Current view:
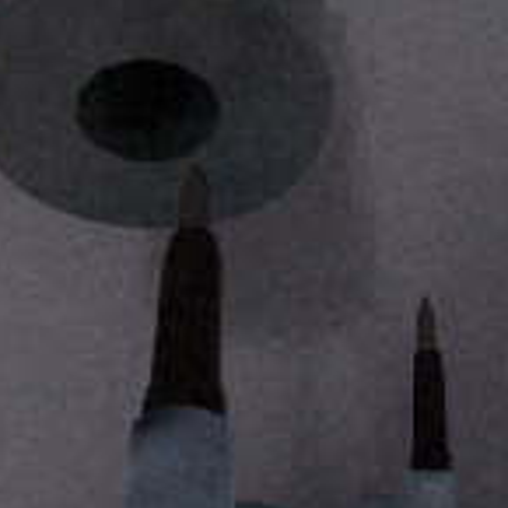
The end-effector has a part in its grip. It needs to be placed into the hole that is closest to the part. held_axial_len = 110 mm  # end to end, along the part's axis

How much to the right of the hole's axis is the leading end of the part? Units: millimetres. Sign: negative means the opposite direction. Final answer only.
+3
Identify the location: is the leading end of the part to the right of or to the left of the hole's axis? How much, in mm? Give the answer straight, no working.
Right, 3 mm
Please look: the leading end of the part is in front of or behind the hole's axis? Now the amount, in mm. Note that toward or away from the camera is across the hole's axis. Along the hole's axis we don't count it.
Behind, 2 mm
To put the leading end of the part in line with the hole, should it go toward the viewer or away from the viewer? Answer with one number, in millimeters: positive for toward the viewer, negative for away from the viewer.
+2
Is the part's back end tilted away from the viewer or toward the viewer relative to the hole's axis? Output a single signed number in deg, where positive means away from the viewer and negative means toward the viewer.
+1
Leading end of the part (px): (197, 167)
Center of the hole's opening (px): (147, 113)
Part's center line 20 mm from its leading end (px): (183, 418)
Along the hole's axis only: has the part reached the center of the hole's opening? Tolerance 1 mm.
No
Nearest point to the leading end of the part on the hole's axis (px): (144, 141)
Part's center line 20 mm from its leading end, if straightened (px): (182, 416)
